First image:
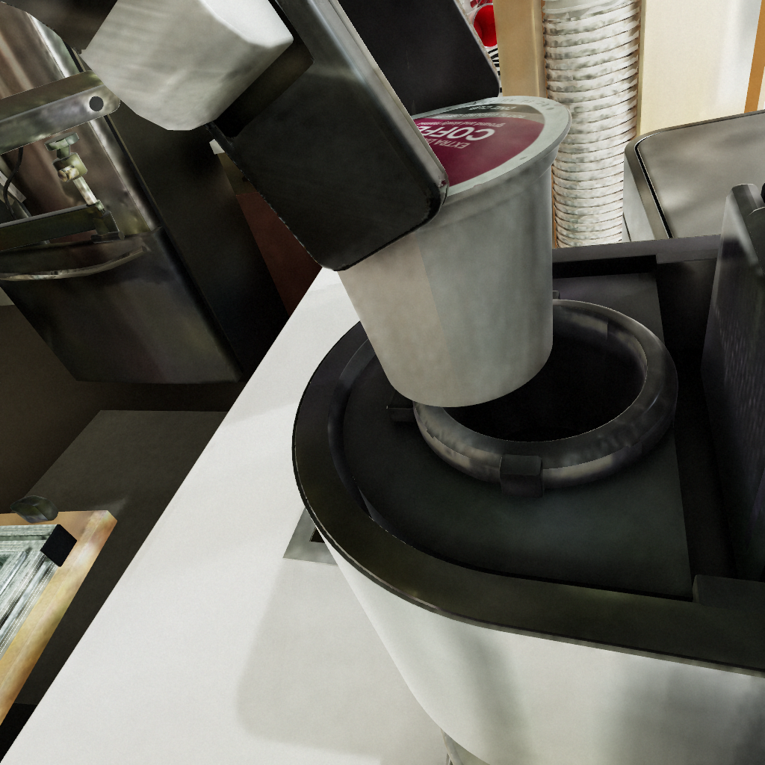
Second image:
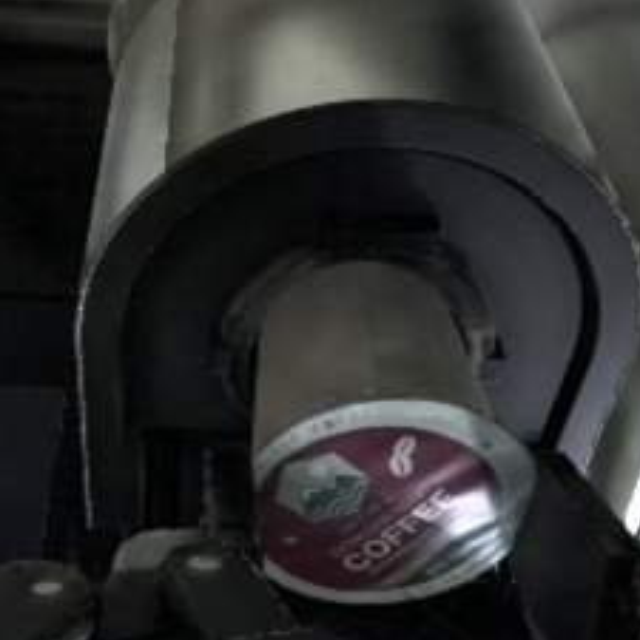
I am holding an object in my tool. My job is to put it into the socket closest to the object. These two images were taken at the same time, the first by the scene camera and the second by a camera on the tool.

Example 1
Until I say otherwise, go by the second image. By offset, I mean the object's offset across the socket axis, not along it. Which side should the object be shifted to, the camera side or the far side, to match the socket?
The far side, 14.1 mm.

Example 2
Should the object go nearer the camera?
No

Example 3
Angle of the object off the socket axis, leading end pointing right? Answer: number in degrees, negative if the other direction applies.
-1

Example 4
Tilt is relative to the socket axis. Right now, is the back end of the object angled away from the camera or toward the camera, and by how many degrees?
Toward the camera, 2 degrees

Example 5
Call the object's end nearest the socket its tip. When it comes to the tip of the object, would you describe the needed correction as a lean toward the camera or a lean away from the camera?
Toward

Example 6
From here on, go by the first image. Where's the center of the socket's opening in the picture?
(533, 364)

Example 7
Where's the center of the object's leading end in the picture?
(466, 351)

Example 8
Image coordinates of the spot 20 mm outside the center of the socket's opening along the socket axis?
(525, 289)

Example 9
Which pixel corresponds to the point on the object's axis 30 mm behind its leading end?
(437, 227)

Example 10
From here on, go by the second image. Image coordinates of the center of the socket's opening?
(357, 368)

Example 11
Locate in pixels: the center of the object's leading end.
(354, 338)

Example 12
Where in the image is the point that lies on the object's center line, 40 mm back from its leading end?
(379, 490)

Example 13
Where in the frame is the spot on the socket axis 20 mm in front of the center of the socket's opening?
(366, 437)

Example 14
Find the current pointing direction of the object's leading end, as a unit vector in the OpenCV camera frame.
[-0.01, -0.68, 0.74]

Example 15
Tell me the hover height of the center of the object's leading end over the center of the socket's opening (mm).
6.7 mm

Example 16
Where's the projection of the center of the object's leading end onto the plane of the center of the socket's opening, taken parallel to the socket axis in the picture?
(351, 316)

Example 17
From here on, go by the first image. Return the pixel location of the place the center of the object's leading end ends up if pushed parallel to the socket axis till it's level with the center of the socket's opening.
(470, 373)

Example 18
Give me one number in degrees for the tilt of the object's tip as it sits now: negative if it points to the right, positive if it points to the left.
-2°

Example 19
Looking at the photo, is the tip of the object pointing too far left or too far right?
It's pointing too far right.
